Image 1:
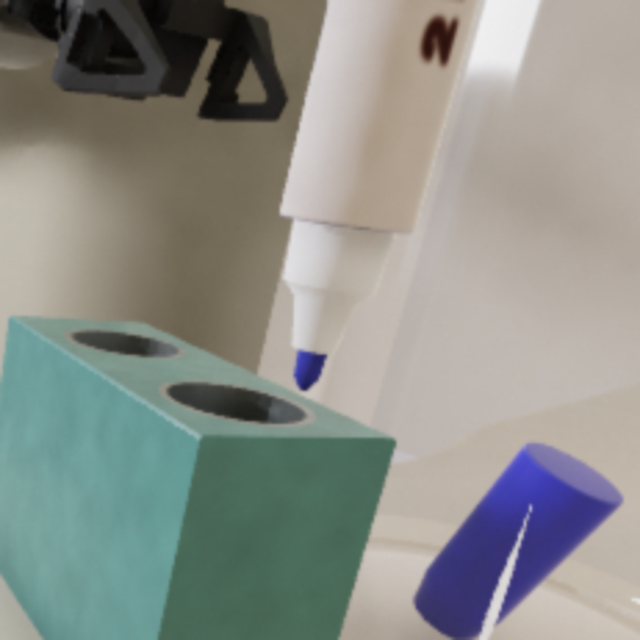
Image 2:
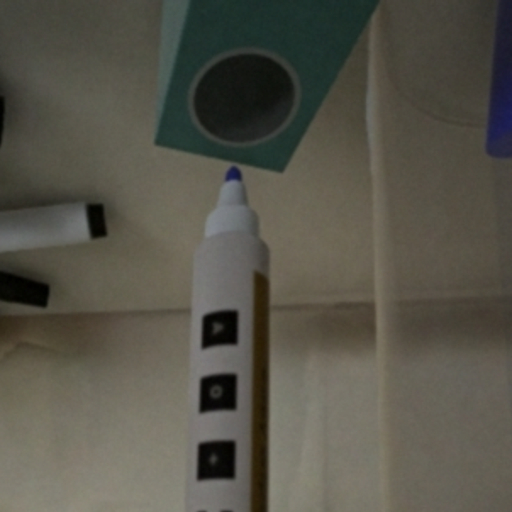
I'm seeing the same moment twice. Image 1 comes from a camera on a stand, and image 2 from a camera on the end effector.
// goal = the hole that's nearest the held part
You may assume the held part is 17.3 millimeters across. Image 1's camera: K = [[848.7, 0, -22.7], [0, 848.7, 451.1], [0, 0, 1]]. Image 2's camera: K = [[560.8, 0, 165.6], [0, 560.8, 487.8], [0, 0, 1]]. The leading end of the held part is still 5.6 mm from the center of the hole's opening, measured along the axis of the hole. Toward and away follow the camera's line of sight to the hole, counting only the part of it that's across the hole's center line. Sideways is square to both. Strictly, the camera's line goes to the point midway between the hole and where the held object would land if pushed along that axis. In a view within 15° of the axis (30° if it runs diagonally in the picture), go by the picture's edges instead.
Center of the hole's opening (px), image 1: (235, 401)
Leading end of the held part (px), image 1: (303, 390)
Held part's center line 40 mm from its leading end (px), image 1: (378, 92)
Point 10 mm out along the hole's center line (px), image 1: (249, 340)
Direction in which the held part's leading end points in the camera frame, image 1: [-0.12, 0.94, 0.33]
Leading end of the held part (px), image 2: (233, 167)
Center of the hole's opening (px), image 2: (243, 101)
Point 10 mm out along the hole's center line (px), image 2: (242, 141)
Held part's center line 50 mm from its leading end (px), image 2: (229, 364)
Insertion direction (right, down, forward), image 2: [0.05, -0.98, 0.21]
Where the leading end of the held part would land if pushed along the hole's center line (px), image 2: (234, 147)
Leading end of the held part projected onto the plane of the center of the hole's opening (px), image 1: (293, 426)

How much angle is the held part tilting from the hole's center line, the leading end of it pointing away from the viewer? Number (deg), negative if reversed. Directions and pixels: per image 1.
0

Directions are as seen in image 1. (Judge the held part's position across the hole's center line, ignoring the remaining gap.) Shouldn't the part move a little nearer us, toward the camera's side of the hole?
No

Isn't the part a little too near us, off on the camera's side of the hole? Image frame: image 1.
Yes
